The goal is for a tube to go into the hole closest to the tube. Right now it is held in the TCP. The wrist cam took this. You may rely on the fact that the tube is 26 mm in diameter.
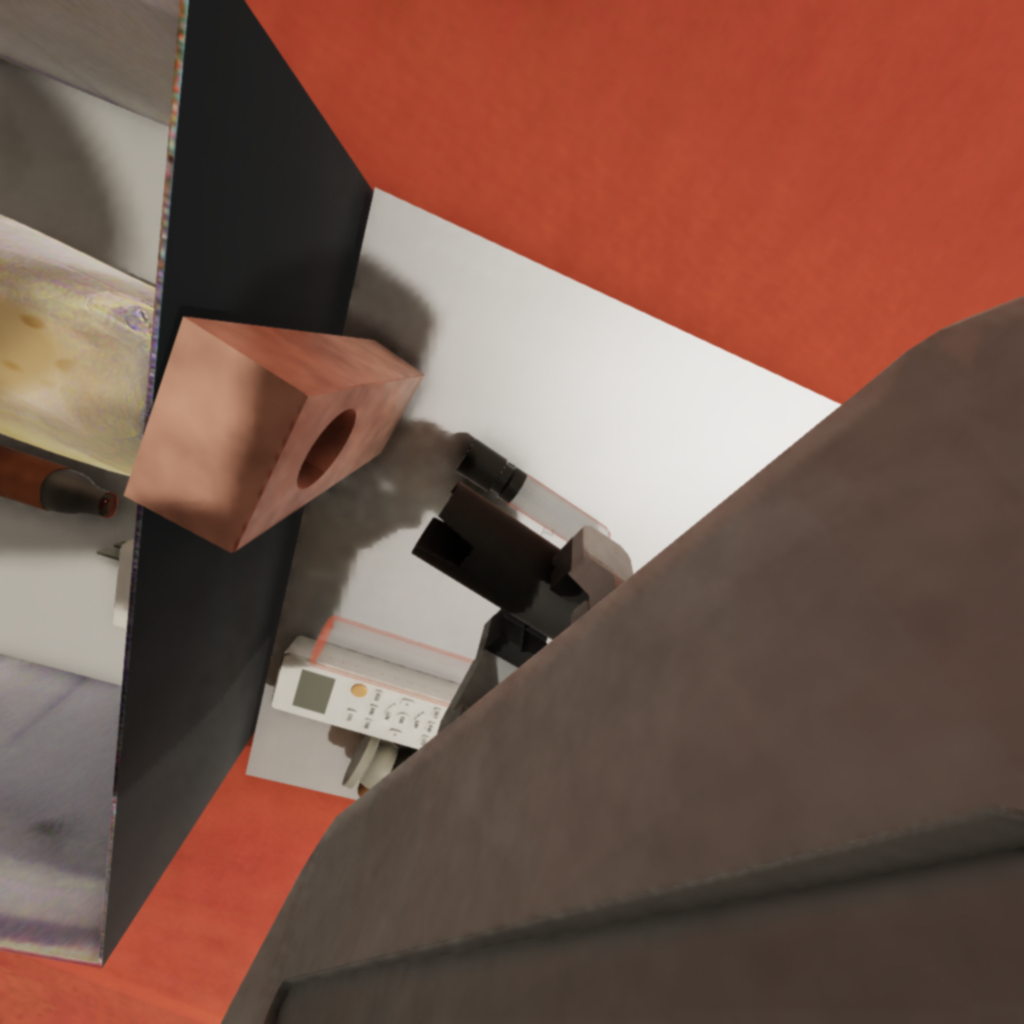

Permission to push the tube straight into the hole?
No. Move the tube 4.2 mm further from the camera. Then push it straight in.
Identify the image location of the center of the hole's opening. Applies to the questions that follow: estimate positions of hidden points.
(328, 449)
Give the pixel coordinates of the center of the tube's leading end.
(435, 516)
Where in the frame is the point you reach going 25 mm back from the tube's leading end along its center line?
(502, 560)
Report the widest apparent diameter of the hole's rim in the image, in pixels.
96
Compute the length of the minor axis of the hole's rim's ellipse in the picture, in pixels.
27
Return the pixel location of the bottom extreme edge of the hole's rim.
(300, 489)
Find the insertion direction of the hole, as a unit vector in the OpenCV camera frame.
[-0.83, -0.53, -0.19]
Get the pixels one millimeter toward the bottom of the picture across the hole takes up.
3.4
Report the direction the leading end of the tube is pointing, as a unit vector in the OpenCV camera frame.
[-0.81, -0.55, -0.19]
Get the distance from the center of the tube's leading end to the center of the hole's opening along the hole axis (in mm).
37.1
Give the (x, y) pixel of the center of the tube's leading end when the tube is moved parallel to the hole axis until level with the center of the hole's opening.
(323, 448)
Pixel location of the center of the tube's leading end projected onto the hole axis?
(436, 515)
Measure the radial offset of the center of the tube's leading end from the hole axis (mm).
4.3
